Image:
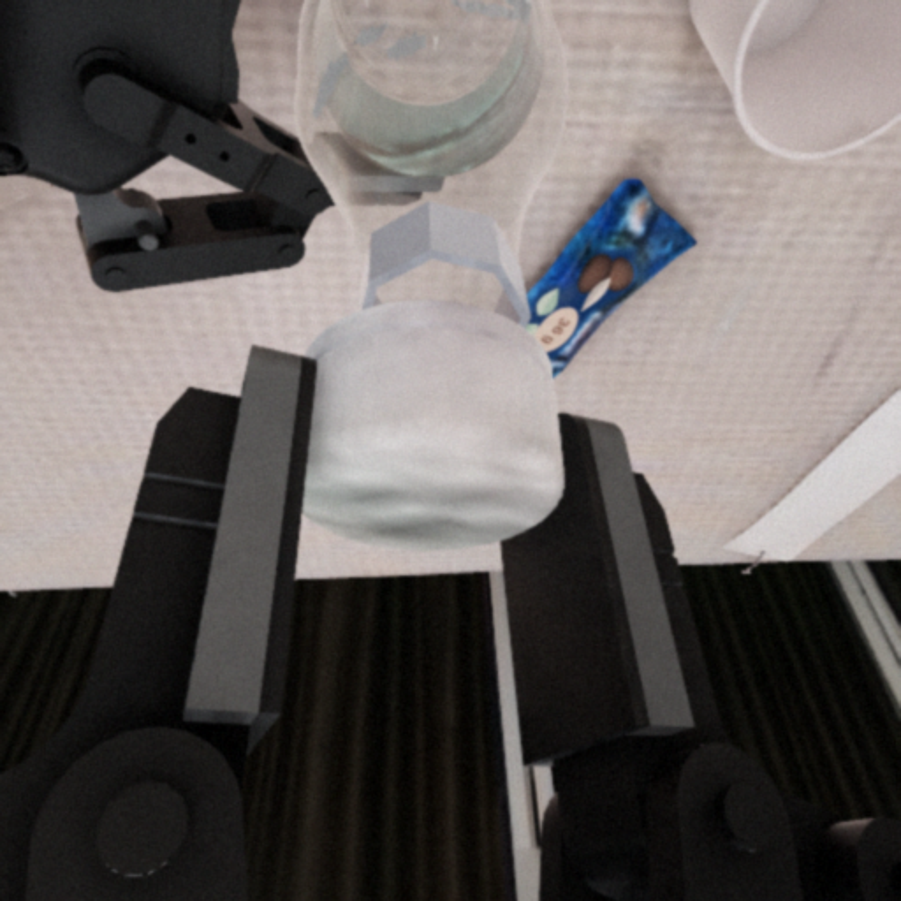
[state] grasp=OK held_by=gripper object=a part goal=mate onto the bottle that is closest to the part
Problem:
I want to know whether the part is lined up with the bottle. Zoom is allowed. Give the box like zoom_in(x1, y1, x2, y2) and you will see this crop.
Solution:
zoom_in(80, 0, 600, 520)
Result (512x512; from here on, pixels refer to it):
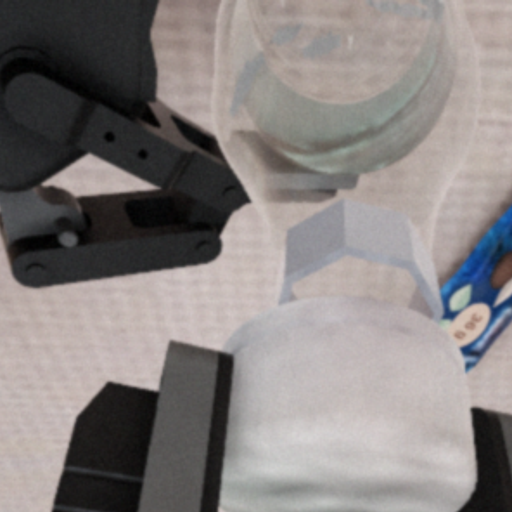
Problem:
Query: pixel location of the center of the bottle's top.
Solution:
(357, 322)
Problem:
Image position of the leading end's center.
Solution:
(342, 378)
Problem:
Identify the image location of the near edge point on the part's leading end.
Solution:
(336, 294)
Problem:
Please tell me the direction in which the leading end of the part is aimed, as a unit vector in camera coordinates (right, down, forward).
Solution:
[-0.01, -0.87, 0.49]
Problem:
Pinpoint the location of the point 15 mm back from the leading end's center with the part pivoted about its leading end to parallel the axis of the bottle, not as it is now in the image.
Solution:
(344, 467)
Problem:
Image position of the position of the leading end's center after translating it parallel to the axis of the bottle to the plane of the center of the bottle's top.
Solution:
(340, 299)
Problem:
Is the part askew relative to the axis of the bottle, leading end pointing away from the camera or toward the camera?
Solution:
Toward
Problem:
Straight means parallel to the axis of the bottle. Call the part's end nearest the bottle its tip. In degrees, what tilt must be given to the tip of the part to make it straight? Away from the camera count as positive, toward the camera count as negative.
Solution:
+13°
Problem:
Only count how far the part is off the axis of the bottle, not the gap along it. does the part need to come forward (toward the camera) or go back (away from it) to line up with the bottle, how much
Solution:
back, 4.3 mm
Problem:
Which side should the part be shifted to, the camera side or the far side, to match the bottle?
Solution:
The far side, 4.3 mm.
